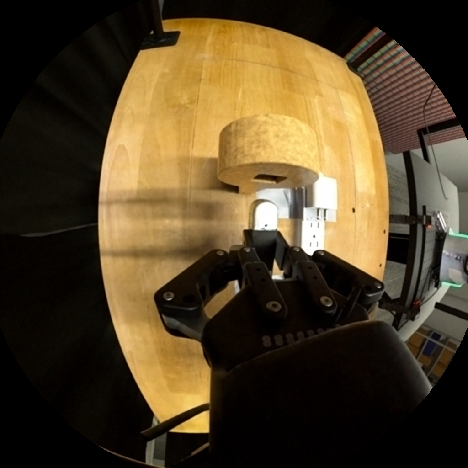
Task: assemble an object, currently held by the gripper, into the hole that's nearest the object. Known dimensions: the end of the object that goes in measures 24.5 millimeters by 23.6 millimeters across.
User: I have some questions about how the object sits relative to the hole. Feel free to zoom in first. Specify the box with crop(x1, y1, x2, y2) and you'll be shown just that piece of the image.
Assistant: crop(190, 140, 330, 280)
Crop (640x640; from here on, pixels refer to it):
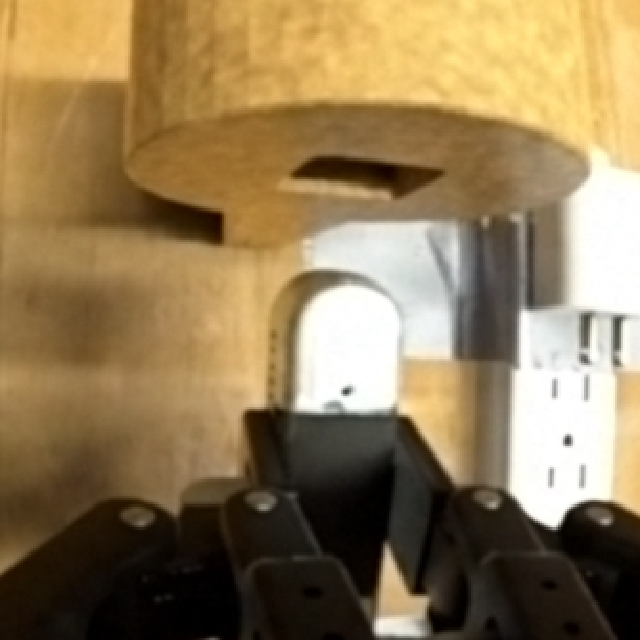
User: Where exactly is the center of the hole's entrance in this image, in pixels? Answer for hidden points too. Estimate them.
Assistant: (359, 179)
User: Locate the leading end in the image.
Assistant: (337, 269)
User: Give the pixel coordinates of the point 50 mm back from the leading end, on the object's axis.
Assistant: (322, 514)
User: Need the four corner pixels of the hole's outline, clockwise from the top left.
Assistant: (272, 189), (313, 153), (456, 170), (395, 200)
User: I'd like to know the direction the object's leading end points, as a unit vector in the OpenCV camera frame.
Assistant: [0.03, -0.97, -0.23]
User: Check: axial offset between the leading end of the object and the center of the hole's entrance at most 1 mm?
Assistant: no
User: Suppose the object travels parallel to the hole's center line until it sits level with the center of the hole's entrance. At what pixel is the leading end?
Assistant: (337, 179)
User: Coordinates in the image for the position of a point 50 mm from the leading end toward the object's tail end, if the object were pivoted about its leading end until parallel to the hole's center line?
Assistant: (330, 524)
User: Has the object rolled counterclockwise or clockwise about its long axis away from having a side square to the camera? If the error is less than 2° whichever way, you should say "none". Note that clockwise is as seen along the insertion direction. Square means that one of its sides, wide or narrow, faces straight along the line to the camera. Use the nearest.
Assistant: clockwise
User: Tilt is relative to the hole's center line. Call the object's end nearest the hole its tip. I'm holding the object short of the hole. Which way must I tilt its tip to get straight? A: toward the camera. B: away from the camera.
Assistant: B
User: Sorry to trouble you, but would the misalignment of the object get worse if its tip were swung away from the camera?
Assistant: No
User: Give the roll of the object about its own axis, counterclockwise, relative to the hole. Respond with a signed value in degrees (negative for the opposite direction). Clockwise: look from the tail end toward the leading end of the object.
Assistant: +7
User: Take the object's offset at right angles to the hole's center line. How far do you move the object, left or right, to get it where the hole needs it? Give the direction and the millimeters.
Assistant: 4.4 mm right
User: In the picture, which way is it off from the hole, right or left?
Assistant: left
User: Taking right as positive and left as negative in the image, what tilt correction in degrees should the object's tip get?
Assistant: -2°
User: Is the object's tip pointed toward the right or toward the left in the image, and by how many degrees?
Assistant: Toward the right, 2°
